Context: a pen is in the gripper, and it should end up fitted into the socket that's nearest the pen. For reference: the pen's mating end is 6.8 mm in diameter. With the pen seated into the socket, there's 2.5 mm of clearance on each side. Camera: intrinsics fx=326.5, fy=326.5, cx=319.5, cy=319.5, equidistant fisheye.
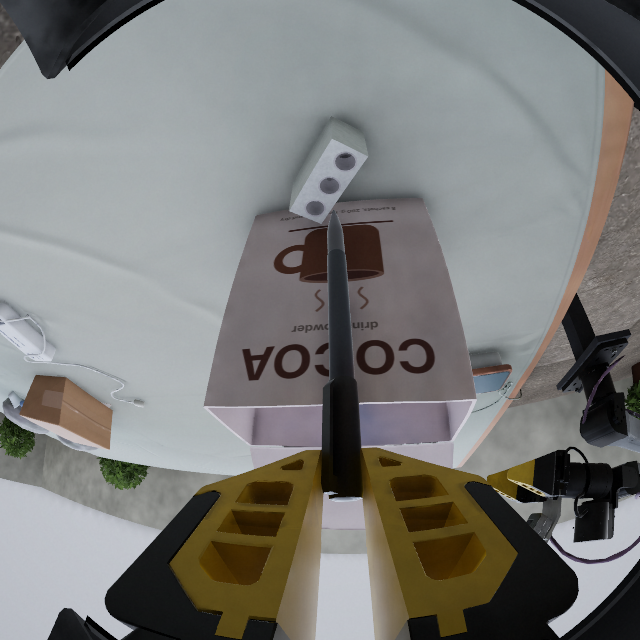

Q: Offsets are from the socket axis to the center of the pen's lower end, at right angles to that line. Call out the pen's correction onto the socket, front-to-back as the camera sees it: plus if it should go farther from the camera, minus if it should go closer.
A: -3 mm

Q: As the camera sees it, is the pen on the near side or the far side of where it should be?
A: the far side

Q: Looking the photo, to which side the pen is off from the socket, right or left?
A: Right

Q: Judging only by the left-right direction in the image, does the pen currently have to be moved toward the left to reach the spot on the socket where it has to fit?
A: Yes

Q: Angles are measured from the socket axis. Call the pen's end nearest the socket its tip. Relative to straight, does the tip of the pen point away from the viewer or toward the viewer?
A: away
